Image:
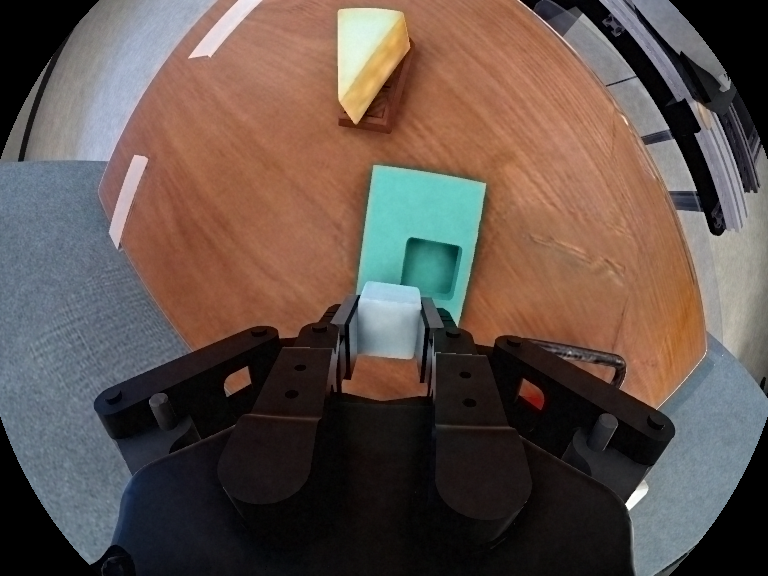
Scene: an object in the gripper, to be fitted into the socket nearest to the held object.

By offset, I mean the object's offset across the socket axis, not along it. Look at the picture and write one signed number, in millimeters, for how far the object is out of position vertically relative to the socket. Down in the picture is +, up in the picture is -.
+15 mm
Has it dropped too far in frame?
Yes
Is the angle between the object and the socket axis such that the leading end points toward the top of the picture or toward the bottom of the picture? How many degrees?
up, 1°
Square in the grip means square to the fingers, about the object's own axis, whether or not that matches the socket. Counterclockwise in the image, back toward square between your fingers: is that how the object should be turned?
Yes
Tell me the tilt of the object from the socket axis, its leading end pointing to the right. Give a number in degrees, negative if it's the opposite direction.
-5
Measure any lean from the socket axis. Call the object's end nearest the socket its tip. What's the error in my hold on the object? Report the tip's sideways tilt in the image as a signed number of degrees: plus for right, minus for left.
-5°
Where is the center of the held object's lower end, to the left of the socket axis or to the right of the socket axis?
left
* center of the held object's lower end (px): (389, 310)
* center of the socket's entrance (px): (430, 270)
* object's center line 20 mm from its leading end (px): (388, 328)
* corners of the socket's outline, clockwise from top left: (407, 236), (463, 246), (451, 302), (397, 293)
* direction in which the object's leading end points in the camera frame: [0.04, -0.28, 0.96]
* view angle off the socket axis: 11°
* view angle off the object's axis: 21°
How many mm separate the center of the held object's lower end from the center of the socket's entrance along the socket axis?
Can't tell exactly from nearly end-on: about 11 to 26 mm. A side view would settle it.
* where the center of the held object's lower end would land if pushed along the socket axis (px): (393, 295)
